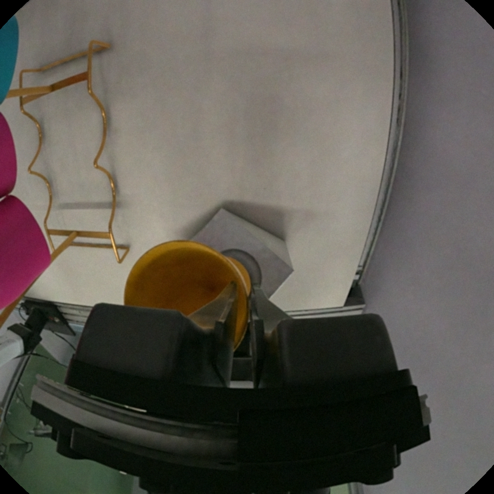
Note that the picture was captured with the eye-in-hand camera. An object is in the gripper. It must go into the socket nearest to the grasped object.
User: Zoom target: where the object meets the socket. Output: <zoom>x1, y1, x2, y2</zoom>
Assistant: <zoom>120, 160, 290, 330</zoom>
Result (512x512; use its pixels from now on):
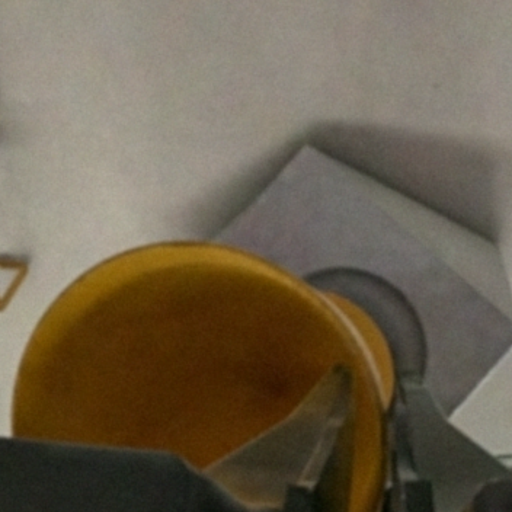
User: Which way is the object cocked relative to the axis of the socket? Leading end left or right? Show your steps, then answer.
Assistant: Leading end at x=306, y=376
50 mm back along its center line: x=284, y=387
If it were straight, that would be at x=275, y=382
The difference has a component of 9.0 px right
At about 2.63 px/mm, that's 9.0 / 2.63 = 3.4 mm
Its back end leans asin(3.4 / 50) = 4° that way, so its leading end points left
Answer: Left
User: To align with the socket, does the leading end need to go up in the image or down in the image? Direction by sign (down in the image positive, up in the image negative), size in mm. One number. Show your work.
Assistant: Leading end at x=306, y=376, socket at x=339, y=353
Gap along the axis ≈ 10.9 mm
Pushed straight in, it lands at x=311, y=375
Its miss has a component of 22.5 px down in the image
Scale that way ≈ 2.2 px/mm
Offset = 22.5 / 2.2 = 10.2 mm
Answer: -10.2
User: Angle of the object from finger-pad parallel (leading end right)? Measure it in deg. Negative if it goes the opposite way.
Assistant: 2
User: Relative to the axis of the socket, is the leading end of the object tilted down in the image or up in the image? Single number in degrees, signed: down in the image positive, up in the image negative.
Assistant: -2
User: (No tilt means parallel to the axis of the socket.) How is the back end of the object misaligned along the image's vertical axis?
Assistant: Tilted down
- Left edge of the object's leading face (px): x=222, y=374
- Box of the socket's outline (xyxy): [256, 266, 426, 439]
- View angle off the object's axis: 10°
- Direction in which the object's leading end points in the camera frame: [0.05, 0.08, 1.00]
